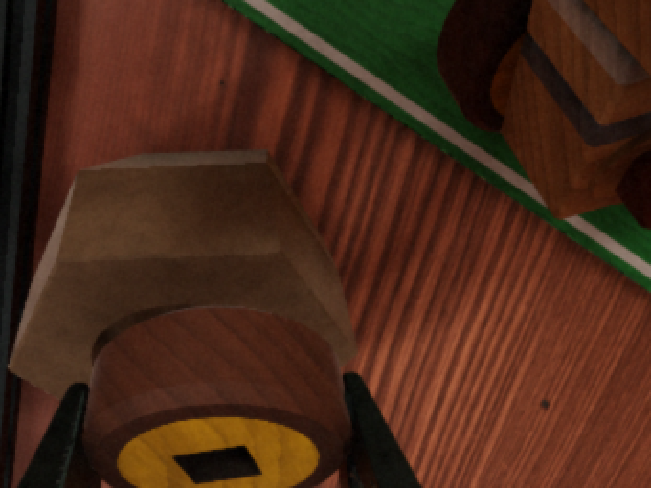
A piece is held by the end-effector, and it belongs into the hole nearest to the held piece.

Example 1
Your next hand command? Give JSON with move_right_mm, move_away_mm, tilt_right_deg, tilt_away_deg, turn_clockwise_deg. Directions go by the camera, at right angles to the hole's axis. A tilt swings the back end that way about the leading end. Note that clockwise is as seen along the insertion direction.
{"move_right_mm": -8.0, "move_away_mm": 32.0, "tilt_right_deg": 1, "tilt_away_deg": 0, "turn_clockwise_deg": 0}
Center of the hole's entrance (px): (184, 363)
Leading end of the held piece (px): (216, 374)
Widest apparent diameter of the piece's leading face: 234 px
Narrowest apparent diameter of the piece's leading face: 127 px
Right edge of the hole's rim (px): (274, 361)
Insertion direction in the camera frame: [-0.05, -0.74, 0.67]
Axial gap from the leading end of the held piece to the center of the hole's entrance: 24.4 mm
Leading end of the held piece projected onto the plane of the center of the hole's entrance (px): (214, 289)
